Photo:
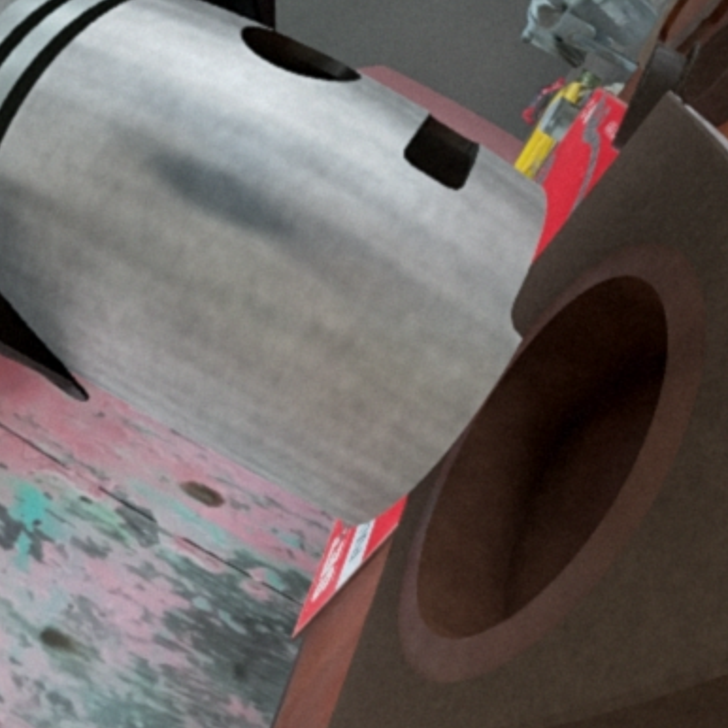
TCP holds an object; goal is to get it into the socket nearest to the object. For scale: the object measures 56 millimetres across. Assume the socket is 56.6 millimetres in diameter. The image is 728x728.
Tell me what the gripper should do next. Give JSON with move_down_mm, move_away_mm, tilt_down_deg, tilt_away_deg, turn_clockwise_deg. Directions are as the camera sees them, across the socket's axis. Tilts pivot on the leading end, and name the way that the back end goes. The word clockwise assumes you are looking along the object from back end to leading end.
{"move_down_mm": 5.3, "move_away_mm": -7.6, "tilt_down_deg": 2, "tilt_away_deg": 4, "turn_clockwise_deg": 0}
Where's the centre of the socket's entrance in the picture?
(522, 446)
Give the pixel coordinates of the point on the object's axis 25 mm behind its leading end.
(289, 263)
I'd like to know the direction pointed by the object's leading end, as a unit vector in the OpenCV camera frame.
[0.86, 0.47, 0.20]
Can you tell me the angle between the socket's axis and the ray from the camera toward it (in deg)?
69
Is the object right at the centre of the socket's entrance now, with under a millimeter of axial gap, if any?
no
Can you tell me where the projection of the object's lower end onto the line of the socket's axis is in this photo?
(428, 390)
